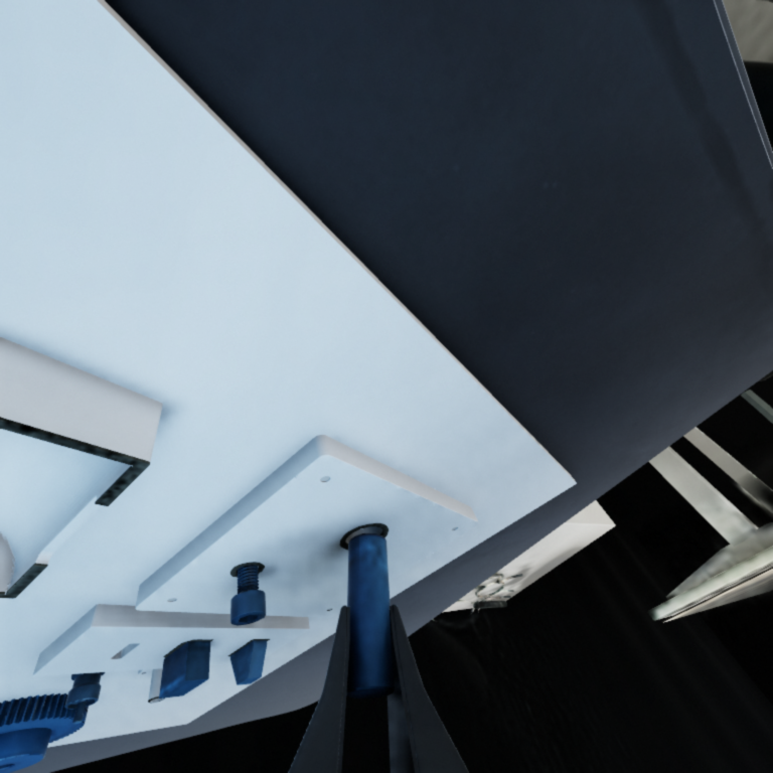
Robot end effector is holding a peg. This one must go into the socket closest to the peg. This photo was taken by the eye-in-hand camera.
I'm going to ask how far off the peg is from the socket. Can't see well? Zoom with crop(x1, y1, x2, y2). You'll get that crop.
crop(240, 420, 520, 700)
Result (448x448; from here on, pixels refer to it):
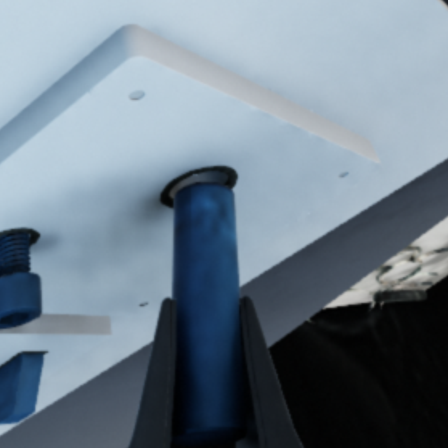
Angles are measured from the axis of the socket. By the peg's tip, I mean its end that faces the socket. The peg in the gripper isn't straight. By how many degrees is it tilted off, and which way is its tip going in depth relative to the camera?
3°, tip away from the camera
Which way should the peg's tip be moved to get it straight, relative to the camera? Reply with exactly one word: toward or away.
toward
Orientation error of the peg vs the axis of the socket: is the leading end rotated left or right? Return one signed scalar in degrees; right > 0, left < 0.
13
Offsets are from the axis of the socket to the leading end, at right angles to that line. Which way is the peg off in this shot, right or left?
It's off to the right.
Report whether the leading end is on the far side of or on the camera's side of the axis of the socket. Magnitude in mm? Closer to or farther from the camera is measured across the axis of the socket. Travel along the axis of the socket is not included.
camera's side, 5 mm
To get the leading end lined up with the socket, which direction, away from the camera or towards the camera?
away
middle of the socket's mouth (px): [199, 188]
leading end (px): [204, 195]
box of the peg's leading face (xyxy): [174, 180, 234, 209]
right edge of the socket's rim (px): [229, 178]
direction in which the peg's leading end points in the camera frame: [-0.05, -0.66, 0.75]
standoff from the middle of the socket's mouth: 5 mm
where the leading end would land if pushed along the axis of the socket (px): [200, 178]
